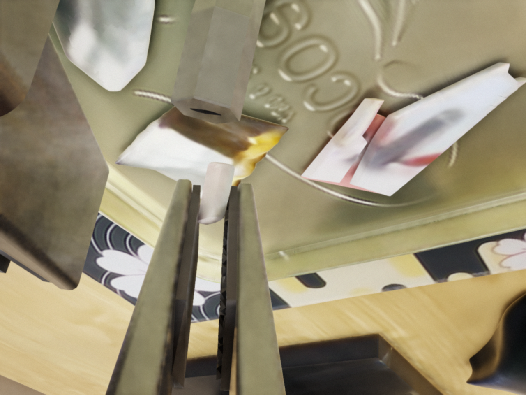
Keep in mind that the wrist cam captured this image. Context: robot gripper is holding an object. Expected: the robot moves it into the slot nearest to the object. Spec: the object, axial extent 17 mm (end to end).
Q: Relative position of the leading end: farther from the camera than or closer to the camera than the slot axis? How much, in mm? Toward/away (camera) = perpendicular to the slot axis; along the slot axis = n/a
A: 2.9 mm farther

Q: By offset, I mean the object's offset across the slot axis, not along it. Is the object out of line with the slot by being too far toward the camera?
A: No

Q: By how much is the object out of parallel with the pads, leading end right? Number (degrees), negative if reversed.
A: 8

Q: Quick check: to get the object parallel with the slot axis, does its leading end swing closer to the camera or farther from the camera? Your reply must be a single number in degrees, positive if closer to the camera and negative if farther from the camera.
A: 4

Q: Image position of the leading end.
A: (222, 162)

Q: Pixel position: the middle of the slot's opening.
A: (205, 111)

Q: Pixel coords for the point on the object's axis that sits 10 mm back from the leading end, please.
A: (214, 199)

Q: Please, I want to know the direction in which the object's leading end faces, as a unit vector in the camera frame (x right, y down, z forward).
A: [0.18, -0.95, 0.25]

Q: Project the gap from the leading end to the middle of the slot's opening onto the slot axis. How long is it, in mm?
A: 11.5 mm

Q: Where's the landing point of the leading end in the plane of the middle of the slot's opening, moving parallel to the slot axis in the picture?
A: (231, 121)

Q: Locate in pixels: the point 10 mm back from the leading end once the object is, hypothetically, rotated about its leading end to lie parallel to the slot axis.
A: (214, 199)
